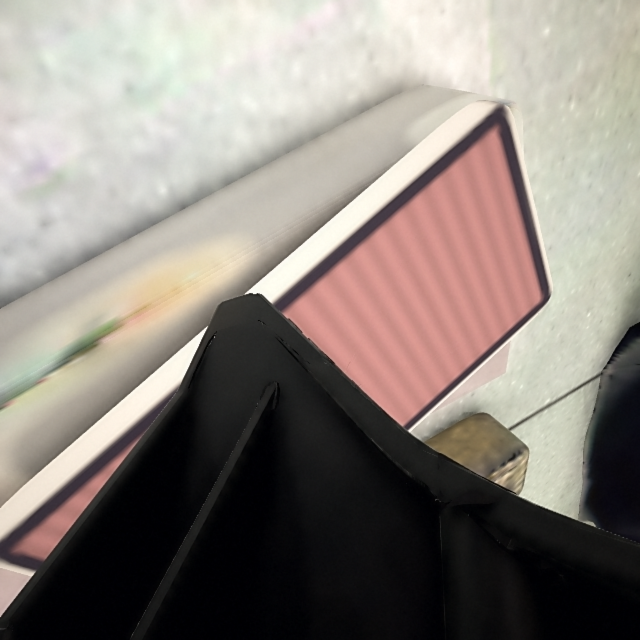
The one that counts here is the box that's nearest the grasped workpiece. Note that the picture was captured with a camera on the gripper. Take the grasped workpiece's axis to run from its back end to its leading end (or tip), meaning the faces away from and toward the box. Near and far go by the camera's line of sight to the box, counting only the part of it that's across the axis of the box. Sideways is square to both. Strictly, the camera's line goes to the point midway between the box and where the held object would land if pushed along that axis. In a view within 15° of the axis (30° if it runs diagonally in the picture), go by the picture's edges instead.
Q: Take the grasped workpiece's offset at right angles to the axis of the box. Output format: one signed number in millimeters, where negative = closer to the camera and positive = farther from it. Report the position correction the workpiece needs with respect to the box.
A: -3.5
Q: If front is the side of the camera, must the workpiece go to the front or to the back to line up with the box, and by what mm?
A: To the front, 3.5 mm.
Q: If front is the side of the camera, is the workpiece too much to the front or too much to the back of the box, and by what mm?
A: Too much to the back, 3.5 mm.
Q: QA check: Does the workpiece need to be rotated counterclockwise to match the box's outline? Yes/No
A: No
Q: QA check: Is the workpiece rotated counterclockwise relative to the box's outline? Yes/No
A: Yes
